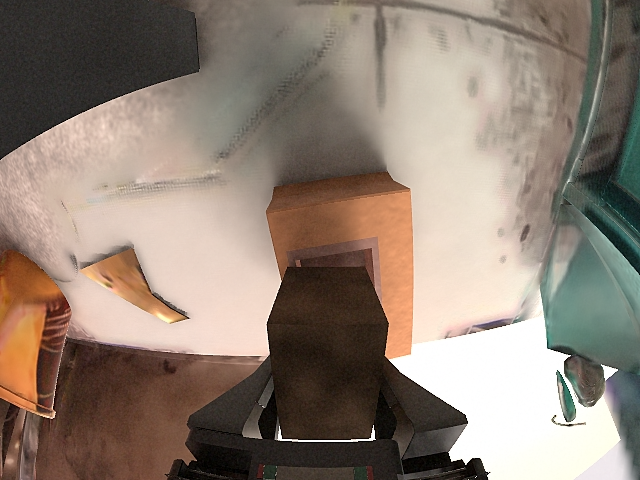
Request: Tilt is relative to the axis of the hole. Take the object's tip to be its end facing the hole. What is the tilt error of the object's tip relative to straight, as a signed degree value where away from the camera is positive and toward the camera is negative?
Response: +7°

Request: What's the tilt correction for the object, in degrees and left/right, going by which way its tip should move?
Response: 3° left

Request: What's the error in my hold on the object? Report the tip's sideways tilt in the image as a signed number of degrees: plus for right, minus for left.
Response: 3°

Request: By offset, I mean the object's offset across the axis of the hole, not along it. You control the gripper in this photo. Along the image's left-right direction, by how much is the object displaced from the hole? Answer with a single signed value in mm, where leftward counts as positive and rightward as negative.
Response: +12.2 mm

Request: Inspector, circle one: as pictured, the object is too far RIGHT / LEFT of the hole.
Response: Left

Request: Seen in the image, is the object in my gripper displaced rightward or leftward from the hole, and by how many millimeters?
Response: Leftward, 12.2 mm

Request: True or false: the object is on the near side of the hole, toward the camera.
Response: False

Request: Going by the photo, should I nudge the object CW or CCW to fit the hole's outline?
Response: Nudge it 9° CCW.

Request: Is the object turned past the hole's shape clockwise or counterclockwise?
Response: clockwise

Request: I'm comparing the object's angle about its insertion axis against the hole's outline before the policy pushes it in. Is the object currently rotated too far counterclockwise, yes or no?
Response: No.
